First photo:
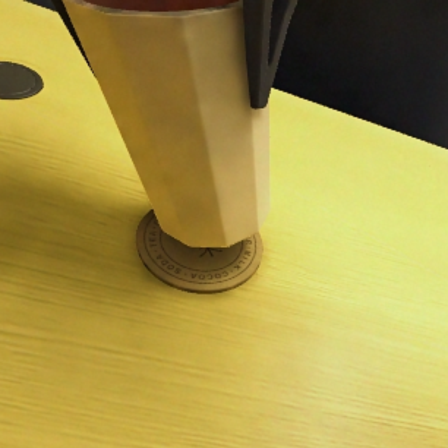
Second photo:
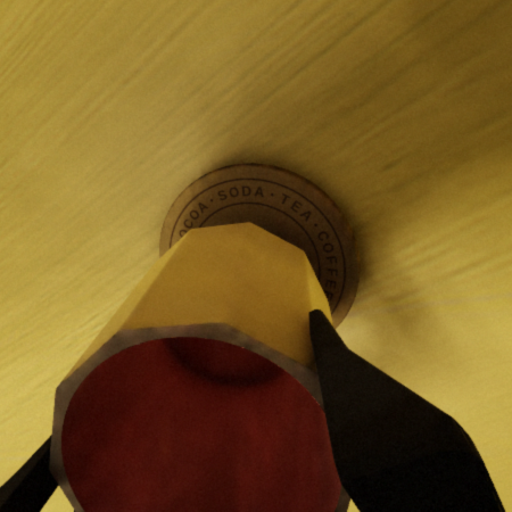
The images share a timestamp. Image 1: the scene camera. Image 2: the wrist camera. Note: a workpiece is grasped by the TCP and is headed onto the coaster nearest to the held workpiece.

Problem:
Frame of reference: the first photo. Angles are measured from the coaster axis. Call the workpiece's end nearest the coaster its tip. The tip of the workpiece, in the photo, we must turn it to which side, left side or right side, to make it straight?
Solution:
left
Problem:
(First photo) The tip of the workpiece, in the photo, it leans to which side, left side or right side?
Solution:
right
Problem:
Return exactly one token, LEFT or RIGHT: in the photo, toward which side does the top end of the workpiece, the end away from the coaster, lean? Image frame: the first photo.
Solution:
LEFT
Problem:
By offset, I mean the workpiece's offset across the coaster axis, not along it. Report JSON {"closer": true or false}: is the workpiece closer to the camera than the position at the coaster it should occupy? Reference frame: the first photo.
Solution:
{"closer": false}
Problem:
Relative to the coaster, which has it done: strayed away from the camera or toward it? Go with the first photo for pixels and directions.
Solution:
away
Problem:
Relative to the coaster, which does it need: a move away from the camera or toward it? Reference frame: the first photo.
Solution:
toward
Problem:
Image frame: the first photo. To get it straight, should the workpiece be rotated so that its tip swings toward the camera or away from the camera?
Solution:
Away from the camera
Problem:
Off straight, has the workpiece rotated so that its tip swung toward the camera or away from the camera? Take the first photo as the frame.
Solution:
Toward the camera
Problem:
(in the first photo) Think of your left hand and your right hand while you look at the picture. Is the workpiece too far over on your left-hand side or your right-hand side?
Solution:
It's too far over on the right-hand side.
